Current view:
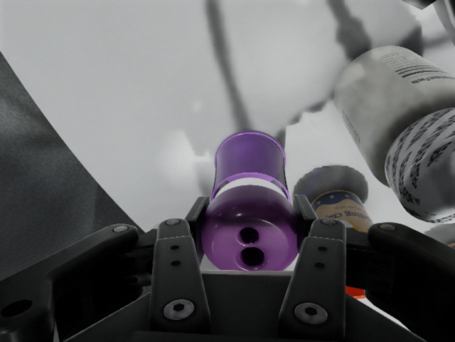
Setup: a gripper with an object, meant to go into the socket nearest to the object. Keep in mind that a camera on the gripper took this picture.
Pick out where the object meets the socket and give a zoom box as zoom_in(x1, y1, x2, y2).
zoom_in(200, 150, 350, 300)
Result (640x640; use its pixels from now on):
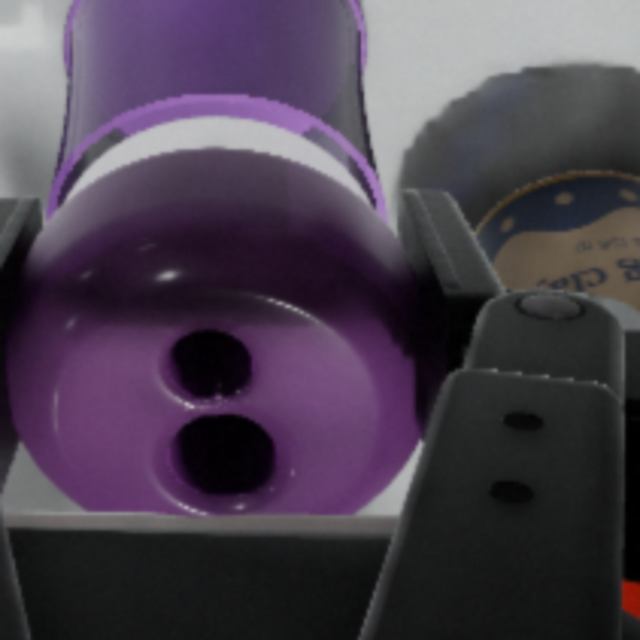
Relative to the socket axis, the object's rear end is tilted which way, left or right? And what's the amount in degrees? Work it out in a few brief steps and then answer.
Leading end at [216, 260]
20 mm back along its center line: [215, 369]
If it were straight, that would be at [217, 389]
The difference has a component of 1.5 px left
At about 9.26 px/mm, that's 1.5 / 9.26 = 0.2 mm
Its rear end leans asin(0.2 / 20) = 1° that way, so its leading end points right
=> 1 deg left
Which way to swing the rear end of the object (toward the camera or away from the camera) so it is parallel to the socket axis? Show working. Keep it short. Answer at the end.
If it were straight, the object would be seen about 44° from end-on
It's seen about 35° from end-on
Its rear end leans 44 - 35 = 9° toward the camera, so its leading end points away from the camera
=> away
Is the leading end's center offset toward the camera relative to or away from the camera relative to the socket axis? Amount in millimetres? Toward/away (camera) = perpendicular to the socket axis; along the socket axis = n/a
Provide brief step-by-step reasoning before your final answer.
Leading end at [216, 260], socket at [215, 230]
Gap along the axis ≈ 8.2 mm
Pushed straight in, it lands at [216, 215]
Its miss has a component of 15.0 px toward the camera
Scale that way ≈ 5.89 px/mm
Offset = 15.0 / 5.89 = 2.5 mm
=> 2.5 mm toward
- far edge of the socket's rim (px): [215, 342]
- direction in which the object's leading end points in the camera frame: [0.07, -0.46, 0.89]
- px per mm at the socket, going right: 7.8
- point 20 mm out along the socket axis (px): [215, 348]
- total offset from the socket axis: 2.5 mm
